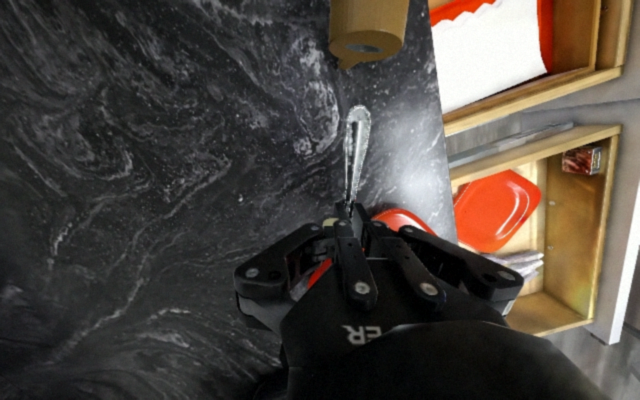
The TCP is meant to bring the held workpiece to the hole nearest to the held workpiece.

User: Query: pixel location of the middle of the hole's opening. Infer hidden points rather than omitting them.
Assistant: [364, 48]
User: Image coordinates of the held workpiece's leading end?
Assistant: [360, 104]
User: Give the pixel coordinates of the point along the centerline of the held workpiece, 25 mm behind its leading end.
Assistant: [356, 141]
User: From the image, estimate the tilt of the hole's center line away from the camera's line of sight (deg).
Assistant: 70.0
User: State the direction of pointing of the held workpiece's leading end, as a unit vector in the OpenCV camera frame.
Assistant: [0.04, -0.93, -0.36]
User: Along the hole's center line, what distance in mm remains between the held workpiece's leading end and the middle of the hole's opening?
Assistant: 33 mm
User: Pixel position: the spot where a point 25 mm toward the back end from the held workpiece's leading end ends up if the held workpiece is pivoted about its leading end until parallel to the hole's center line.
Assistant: [356, 141]
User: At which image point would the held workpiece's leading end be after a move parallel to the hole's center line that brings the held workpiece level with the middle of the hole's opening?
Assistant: [364, 50]
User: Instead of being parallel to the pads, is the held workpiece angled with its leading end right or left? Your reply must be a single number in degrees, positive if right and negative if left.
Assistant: -0.2
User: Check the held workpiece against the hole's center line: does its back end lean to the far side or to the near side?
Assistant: far side
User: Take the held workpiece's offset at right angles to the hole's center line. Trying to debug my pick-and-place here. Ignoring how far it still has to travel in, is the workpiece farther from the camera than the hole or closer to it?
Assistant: Farther
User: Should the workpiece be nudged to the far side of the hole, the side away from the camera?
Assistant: No
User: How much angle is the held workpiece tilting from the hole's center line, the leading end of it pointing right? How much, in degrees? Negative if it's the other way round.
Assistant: +1.0
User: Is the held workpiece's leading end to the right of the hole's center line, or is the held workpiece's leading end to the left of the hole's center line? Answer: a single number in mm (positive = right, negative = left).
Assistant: 0
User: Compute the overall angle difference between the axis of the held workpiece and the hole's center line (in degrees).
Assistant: 3.4
